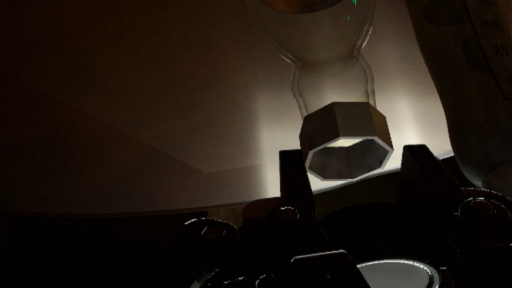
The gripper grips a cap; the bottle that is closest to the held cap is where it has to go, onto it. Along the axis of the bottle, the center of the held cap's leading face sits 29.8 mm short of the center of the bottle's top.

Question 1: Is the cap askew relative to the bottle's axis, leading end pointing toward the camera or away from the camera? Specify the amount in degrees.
Away, 8°

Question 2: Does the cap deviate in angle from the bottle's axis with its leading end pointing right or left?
Left

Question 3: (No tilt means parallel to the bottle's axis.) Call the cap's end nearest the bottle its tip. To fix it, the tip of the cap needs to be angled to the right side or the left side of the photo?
It needs to be angled to the right side.

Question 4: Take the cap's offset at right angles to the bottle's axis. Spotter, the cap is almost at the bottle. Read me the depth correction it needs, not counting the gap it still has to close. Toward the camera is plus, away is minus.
-7.3 mm
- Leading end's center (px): [363, 235]
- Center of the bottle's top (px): [348, 160]
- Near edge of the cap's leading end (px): [356, 201]
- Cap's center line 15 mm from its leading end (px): [373, 283]
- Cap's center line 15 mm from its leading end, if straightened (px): [372, 286]
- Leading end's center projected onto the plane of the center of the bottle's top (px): [346, 148]
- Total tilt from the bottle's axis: 8°
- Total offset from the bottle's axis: 0.0073 m
